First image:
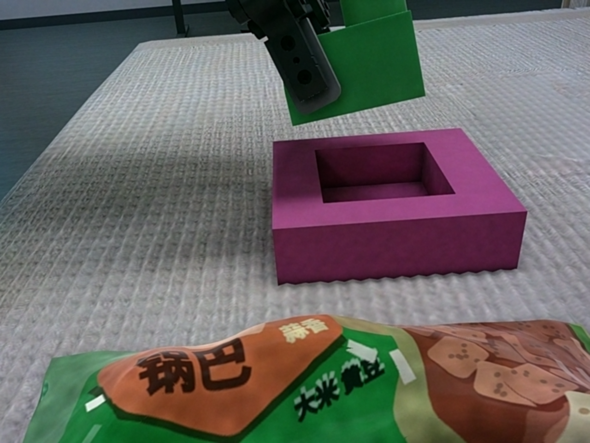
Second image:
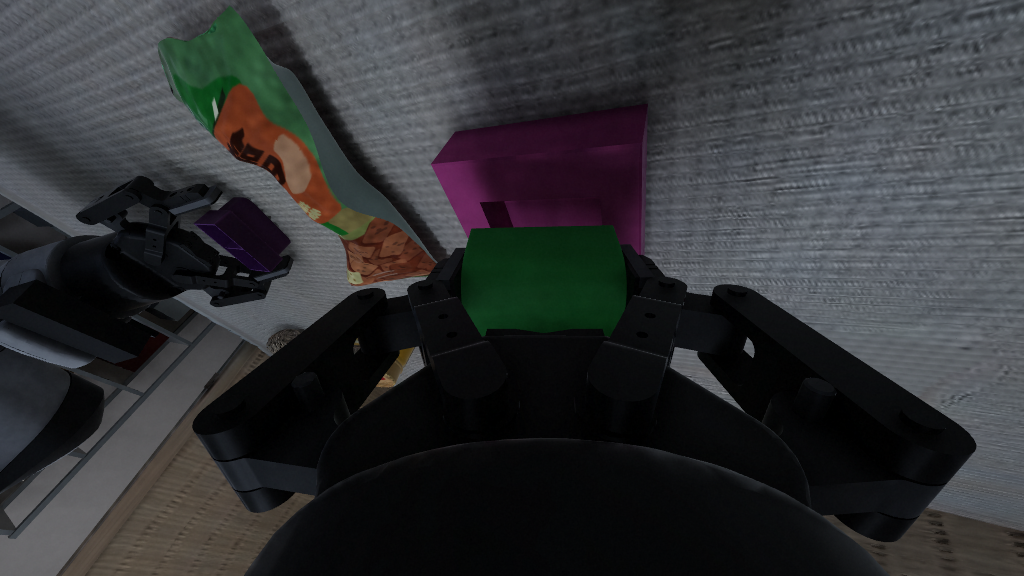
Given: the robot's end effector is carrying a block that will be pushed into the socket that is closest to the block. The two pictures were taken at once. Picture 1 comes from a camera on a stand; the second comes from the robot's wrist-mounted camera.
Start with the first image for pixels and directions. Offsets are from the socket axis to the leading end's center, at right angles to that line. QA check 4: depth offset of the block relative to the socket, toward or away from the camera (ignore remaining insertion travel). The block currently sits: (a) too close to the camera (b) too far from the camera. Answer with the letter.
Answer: b
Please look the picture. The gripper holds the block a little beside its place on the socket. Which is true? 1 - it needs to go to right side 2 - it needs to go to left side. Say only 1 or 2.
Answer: 1
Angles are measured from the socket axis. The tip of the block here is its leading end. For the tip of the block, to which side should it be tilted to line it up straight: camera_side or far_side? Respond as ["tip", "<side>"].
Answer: ["tip", "far_side"]
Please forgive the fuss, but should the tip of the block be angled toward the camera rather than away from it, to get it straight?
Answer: No
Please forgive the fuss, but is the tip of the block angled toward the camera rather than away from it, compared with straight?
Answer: Yes
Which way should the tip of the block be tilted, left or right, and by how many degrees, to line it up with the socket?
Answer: Left, 12 degrees
